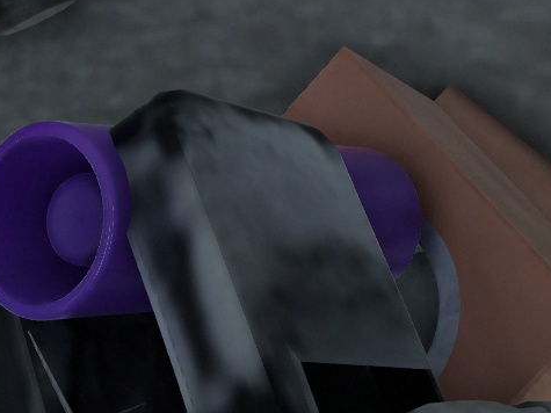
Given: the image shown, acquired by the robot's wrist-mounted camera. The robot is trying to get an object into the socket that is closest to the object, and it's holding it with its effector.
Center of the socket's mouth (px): (357, 308)
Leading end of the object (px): (358, 220)
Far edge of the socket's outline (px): (287, 282)
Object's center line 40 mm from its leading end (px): (83, 219)
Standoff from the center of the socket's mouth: 2.3 mm
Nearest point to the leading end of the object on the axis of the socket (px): (346, 305)
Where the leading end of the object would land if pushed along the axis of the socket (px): (369, 224)
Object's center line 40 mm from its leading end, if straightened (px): (101, 115)

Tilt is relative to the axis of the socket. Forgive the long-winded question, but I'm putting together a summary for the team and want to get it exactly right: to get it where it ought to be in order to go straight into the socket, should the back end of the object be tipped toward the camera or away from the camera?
Away

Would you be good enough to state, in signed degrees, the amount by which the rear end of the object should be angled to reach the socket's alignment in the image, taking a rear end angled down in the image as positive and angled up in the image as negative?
-11°

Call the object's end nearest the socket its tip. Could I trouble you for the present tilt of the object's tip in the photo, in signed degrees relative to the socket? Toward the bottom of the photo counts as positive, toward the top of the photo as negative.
-11°

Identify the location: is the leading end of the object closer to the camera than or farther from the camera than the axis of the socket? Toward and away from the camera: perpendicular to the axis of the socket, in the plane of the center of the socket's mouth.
Farther
